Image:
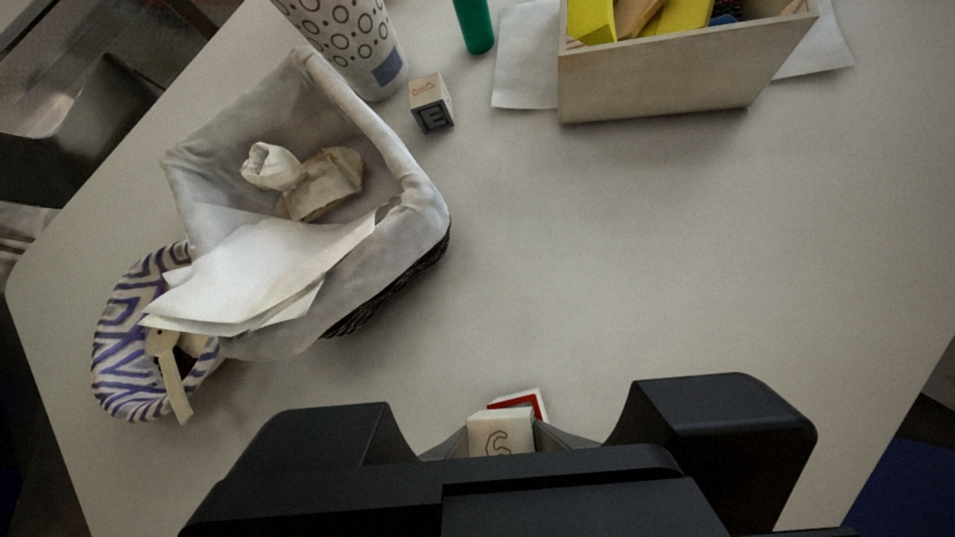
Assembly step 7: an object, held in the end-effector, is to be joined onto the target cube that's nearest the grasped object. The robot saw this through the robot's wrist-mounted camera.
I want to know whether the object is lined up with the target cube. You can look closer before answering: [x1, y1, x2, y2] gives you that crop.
[440, 360, 580, 500]
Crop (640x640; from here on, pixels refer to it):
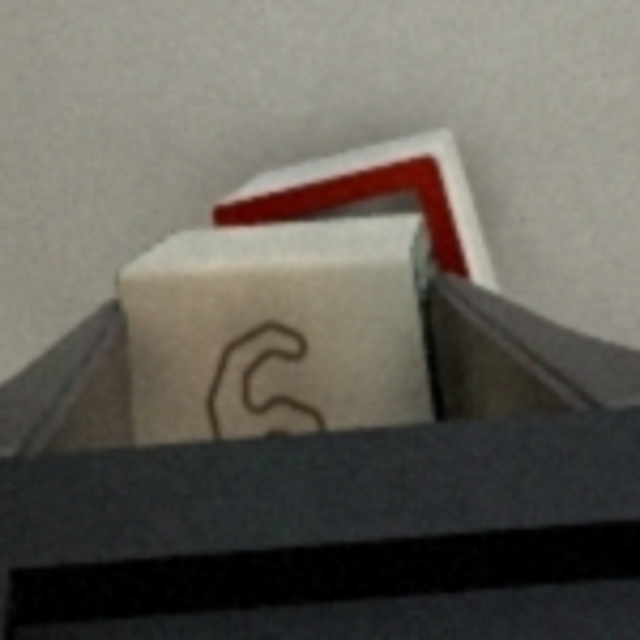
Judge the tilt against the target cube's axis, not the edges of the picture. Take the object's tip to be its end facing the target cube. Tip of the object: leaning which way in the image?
Left
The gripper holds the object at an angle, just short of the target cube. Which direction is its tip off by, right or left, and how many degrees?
Left, 2 degrees
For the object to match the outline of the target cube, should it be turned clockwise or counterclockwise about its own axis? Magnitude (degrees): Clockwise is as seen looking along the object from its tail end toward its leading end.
counterclockwise, 8°
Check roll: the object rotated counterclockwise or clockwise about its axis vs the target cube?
clockwise
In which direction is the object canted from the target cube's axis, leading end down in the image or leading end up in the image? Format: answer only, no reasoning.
down
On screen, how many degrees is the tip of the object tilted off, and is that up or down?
2°, down
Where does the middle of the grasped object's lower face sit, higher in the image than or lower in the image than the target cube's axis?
lower
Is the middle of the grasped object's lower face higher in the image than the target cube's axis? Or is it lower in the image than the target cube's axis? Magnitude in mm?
lower, 4.0 mm
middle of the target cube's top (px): [353, 307]
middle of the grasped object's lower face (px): [315, 359]
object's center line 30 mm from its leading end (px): [279, 428]
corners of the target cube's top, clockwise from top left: [208, 206], [435, 151], [512, 417], [269, 468]
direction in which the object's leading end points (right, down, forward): [0.21, 0.29, 0.93]
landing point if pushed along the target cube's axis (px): [325, 342]
